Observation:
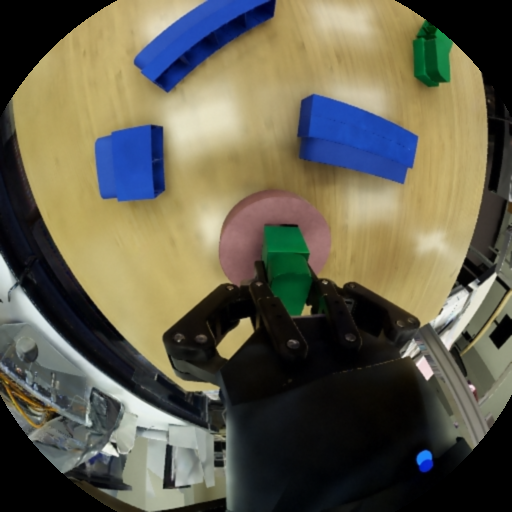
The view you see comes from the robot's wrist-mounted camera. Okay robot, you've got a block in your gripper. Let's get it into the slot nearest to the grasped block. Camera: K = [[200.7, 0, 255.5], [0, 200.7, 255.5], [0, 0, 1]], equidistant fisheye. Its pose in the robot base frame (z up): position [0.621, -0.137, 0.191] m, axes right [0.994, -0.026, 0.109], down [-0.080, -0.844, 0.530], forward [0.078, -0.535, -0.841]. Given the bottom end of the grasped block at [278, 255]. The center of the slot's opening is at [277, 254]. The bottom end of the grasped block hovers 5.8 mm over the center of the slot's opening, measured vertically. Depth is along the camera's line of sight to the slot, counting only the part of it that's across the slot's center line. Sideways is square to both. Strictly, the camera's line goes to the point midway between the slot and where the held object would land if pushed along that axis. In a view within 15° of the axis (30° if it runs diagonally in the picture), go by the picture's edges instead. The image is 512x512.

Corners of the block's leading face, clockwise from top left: [264, 225], [299, 227], [289, 279], [259, 279]
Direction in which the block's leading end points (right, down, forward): [-0.03, -0.60, 0.80]
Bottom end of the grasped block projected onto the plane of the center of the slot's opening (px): [277, 252]
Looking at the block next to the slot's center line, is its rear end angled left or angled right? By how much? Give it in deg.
Left, 6°
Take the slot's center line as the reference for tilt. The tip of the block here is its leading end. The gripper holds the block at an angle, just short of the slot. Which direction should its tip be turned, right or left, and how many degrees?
Left, 6 degrees
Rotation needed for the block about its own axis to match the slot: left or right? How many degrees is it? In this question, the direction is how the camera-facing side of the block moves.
Right, 2°
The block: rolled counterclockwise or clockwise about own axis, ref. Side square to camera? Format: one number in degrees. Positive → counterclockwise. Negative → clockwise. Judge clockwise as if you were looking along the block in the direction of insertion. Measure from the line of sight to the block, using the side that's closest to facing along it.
-15
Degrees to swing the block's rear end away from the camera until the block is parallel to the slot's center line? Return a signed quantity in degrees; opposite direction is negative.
-3
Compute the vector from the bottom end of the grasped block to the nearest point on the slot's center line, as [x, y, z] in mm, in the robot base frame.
[0.7, -1.7, 0.0]
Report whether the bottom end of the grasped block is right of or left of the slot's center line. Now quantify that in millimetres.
0 mm
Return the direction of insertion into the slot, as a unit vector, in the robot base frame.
[0.00, 0.00, -1.00]
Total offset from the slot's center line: 2 mm
